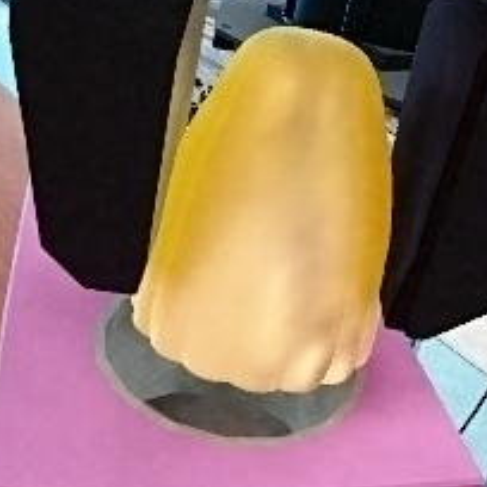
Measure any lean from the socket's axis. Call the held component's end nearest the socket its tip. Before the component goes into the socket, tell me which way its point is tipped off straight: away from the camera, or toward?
Toward

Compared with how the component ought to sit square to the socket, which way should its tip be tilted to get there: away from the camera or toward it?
Away from the camera

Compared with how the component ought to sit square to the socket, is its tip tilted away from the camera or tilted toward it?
Toward it

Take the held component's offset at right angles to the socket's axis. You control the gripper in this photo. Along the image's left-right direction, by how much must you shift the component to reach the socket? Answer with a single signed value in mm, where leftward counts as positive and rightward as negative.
+1.8 mm

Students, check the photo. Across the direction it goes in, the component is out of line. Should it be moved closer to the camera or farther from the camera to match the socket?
Closer

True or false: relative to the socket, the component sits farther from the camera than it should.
True
